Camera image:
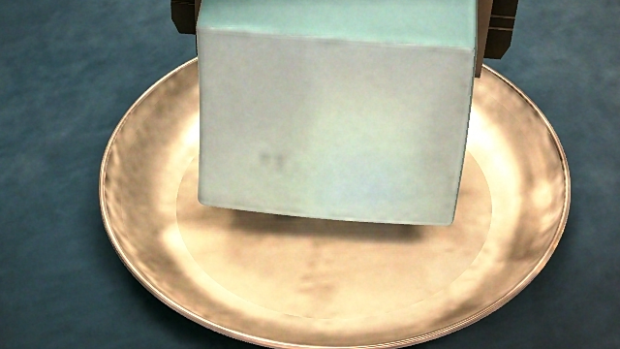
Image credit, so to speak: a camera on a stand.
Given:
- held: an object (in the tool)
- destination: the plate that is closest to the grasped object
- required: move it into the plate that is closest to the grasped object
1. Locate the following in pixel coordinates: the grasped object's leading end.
[330, 135]
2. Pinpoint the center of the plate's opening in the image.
[333, 170]
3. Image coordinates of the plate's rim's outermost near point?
[333, 346]
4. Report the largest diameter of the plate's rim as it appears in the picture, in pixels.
460
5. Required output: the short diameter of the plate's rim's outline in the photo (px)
313
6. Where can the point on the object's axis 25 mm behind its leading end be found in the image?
[334, 72]
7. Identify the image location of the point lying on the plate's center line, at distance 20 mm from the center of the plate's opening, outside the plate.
[334, 118]
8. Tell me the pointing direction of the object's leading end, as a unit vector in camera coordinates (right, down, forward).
[-0.03, 0.69, 0.72]
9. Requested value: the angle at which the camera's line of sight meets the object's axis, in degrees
45
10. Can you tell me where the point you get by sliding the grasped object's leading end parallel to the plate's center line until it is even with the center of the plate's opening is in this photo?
[330, 148]
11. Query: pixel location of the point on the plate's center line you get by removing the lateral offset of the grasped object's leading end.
[334, 157]
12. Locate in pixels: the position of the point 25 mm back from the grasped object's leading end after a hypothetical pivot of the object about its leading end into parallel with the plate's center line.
[330, 69]
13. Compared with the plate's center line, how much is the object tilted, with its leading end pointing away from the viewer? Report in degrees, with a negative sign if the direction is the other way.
3
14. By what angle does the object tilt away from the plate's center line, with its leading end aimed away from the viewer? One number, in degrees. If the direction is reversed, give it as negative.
3
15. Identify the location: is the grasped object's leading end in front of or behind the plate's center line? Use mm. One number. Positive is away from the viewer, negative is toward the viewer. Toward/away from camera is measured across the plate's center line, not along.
10
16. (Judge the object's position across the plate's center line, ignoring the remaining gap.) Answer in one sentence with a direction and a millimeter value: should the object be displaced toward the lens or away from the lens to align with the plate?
It should be displaced 10 mm toward the lens.
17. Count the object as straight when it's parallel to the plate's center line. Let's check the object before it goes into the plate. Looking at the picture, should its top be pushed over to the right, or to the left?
Left
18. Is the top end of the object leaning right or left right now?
Right
